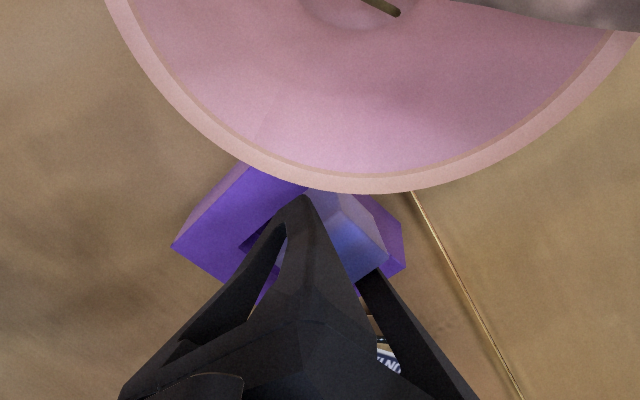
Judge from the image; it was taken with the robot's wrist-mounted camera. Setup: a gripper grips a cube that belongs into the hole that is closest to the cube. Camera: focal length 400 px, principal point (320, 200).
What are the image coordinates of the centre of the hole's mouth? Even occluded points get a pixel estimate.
(284, 248)
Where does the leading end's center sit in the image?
(322, 216)
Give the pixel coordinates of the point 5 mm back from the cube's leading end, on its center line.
(324, 223)
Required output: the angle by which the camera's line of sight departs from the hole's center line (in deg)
42 degrees
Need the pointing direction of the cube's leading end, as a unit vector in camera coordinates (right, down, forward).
[-0.11, -0.52, 0.85]
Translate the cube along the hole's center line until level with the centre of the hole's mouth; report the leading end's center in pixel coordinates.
(324, 208)
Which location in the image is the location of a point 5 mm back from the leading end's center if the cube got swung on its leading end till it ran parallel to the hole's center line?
(321, 223)
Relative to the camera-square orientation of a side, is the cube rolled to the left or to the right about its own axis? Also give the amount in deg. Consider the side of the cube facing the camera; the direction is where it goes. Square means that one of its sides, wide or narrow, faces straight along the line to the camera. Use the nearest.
Left, 30 degrees
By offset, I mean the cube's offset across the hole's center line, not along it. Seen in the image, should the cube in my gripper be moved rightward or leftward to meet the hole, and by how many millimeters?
Leftward, 13.1 mm
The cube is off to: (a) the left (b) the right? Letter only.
b
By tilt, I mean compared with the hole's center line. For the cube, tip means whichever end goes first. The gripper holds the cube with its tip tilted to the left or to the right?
The tip is tilted to the left.
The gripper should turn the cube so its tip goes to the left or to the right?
So the tip goes to the right.
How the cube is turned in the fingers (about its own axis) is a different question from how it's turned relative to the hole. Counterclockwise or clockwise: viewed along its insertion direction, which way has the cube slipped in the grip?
It has slipped clockwise in the grip.
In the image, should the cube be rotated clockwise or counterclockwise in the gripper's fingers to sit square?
counterclockwise
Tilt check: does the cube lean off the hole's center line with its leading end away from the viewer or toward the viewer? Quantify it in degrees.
Away, 4 degrees
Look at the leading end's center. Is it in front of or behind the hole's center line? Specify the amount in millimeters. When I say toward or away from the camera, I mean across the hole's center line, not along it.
In front, 25.3 mm
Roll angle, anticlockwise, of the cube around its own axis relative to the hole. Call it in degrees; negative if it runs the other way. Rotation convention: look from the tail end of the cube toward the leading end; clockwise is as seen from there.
-6
